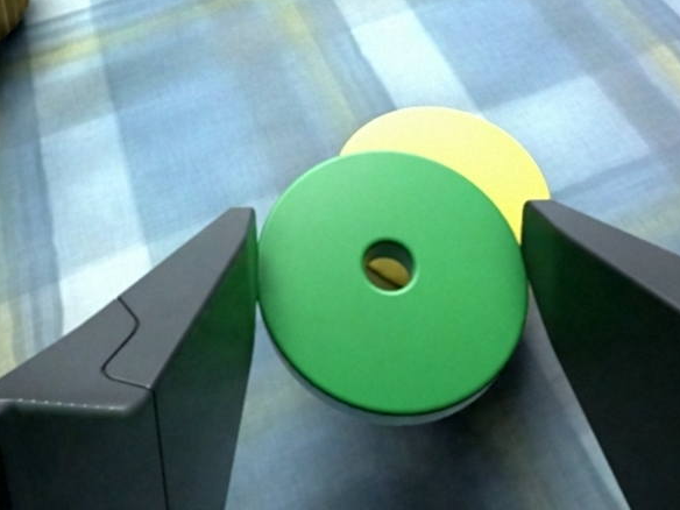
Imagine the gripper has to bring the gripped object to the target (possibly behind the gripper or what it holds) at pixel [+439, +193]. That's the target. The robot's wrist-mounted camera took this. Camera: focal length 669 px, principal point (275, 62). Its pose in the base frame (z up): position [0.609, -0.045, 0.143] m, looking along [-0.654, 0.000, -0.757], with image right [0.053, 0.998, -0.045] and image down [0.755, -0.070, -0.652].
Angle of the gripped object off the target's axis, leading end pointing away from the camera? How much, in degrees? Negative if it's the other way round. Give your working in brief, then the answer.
If it were straight, the gripped object would be seen about 23° from end-on
It's seen about 21° from end-on
Its top leans 23 - 21 = 2° nearer to the camera, so its leading end points further from the camera
Answer: 2
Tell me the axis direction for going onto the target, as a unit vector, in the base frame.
[0.00, 0.00, -1.00]
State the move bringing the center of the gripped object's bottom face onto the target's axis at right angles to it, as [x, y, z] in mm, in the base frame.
[-20.9, 14.8, 0.0]
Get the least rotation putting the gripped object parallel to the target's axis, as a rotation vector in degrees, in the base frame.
[-1, -3, 0]
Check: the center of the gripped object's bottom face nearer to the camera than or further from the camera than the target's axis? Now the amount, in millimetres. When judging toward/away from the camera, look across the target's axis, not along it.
Nearer, 25.0 mm
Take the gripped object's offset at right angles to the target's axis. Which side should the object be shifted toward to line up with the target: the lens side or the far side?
the far side
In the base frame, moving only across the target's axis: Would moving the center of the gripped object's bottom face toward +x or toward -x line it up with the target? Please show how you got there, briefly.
Move to the right ≈ 5.6 mm, along [0.39, 0.92, 0.00]
Move further from the camera ≈ 25.0 mm, along [-0.92, 0.39, 0.00]
x: 5.6 × 0.39 + 25.0 × -0.92 = -20.8 mm
Answer: -x
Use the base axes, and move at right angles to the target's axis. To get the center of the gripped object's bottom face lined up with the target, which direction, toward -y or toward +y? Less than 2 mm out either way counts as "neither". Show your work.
Move to the right ≈ 5.6 mm, along [0.39, 0.92, 0.00]
Move further from the camera ≈ 25.0 mm, along [-0.92, 0.39, 0.00]
y: 5.6 × 0.92 + 25.0 × 0.39 = 14.9 mm
Answer: +y
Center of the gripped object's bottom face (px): (385, 282)
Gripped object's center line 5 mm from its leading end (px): (387, 271)
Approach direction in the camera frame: [0.05, 0.65, 0.76]
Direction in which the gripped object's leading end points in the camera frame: [0.06, 0.62, 0.79]
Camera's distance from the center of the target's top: 13.9 cm
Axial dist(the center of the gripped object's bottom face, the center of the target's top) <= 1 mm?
No
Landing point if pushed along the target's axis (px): (381, 302)
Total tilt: 3°
